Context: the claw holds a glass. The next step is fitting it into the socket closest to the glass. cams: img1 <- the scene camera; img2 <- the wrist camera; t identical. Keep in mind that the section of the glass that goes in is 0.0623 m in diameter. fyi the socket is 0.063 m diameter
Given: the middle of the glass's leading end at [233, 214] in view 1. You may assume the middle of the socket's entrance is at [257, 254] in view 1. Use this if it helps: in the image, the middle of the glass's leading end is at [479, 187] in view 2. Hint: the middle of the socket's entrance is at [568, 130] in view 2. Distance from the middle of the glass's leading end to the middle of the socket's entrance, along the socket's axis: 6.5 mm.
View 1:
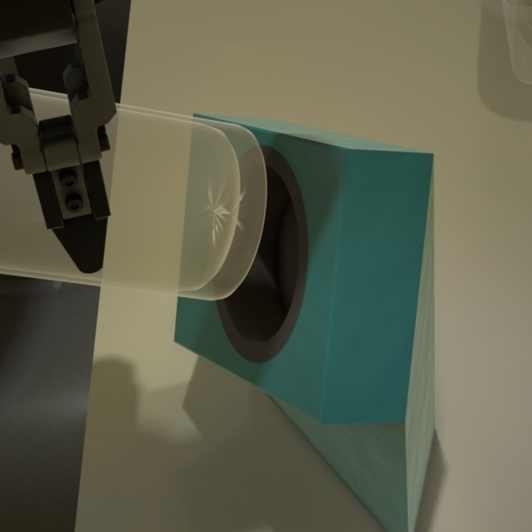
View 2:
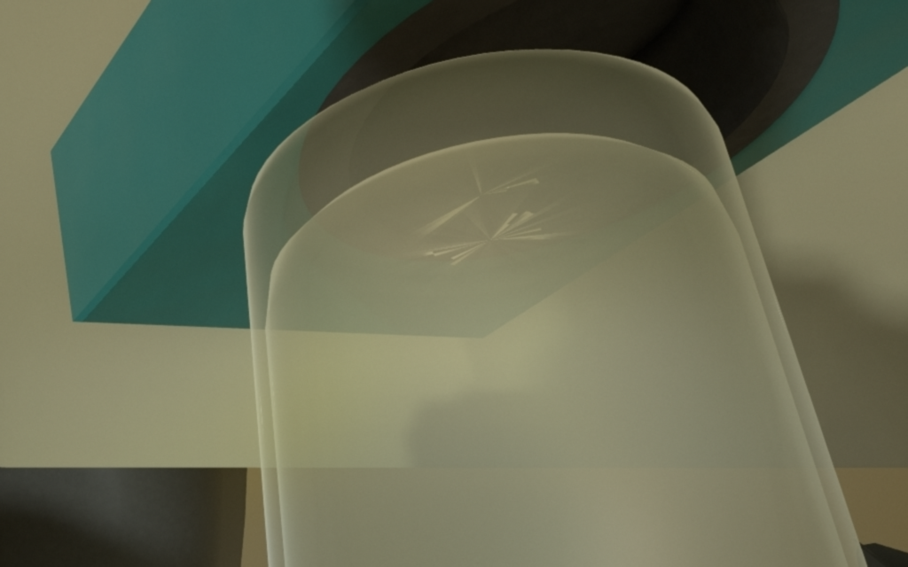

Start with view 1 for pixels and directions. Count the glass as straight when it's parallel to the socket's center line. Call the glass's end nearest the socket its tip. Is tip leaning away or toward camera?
toward
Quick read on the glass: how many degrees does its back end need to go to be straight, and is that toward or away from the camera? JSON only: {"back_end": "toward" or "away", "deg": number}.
{"back_end": "toward", "deg": 3}
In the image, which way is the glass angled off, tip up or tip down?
Tip down
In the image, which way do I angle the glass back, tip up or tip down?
Tip up
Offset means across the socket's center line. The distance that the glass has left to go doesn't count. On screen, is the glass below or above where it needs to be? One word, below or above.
above
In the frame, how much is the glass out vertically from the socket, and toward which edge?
13.8 mm, toward the top edge
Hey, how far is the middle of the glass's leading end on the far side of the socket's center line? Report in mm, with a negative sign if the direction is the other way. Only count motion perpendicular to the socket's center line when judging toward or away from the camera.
6.3
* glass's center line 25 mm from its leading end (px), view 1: [168, 204]
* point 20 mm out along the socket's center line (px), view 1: [205, 252]
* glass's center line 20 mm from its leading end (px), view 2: [507, 324]
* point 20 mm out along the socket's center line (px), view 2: [617, 254]
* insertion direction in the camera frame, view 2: [-0.27, -0.89, 0.38]
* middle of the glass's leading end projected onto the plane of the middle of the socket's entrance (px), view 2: [466, 147]
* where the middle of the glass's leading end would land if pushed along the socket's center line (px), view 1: [250, 214]
